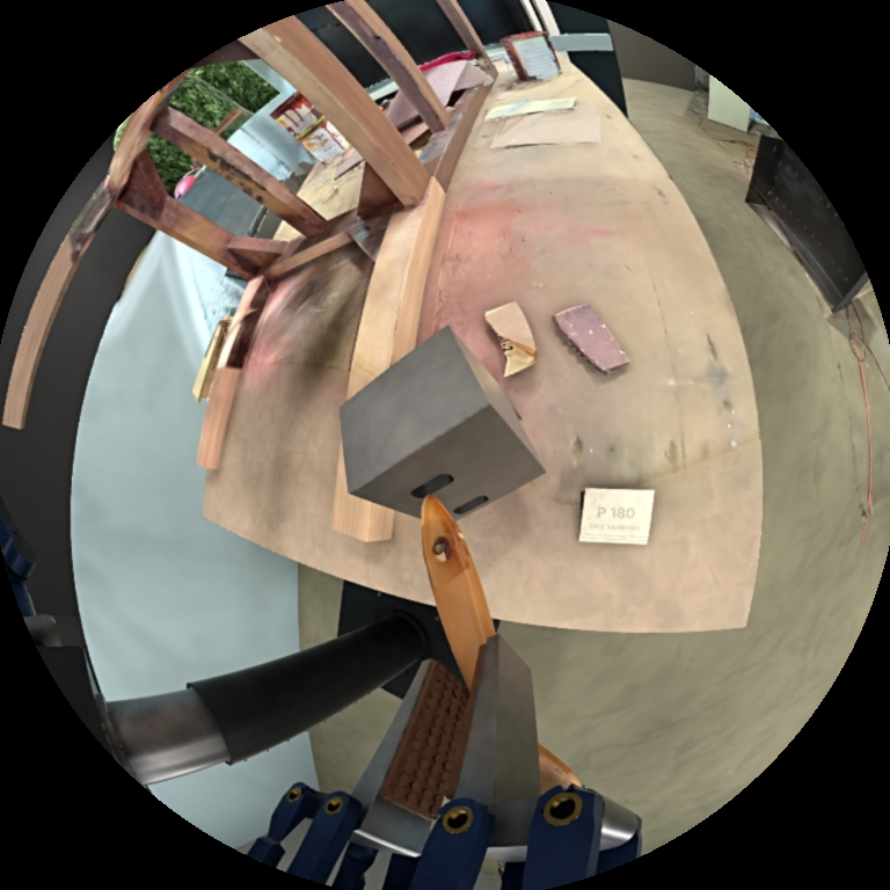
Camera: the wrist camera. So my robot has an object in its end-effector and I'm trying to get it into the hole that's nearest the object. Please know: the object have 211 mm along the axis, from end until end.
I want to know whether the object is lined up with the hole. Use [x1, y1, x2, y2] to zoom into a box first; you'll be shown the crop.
[300, 420, 520, 640]
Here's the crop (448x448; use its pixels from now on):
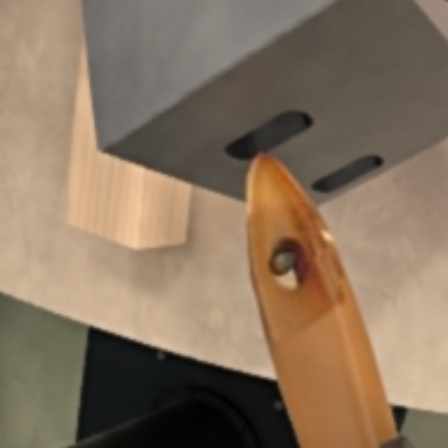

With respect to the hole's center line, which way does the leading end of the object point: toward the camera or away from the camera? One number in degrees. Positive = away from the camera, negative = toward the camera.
13

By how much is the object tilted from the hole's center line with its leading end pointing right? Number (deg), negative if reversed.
0

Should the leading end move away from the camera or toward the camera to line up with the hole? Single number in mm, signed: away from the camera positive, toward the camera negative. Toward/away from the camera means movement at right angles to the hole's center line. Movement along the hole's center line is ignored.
5.2

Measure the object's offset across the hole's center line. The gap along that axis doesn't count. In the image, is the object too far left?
Yes

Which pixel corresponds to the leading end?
[261, 155]

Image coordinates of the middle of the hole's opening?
[268, 136]

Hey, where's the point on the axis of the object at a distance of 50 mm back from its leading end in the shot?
[317, 342]

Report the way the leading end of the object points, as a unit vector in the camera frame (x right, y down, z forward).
[-0.25, -0.63, 0.73]

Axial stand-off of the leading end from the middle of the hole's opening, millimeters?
7.2 mm

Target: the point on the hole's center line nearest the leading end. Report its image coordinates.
[276, 160]

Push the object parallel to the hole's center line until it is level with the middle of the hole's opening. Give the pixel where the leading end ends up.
[254, 130]

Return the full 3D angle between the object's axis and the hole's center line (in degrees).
13°
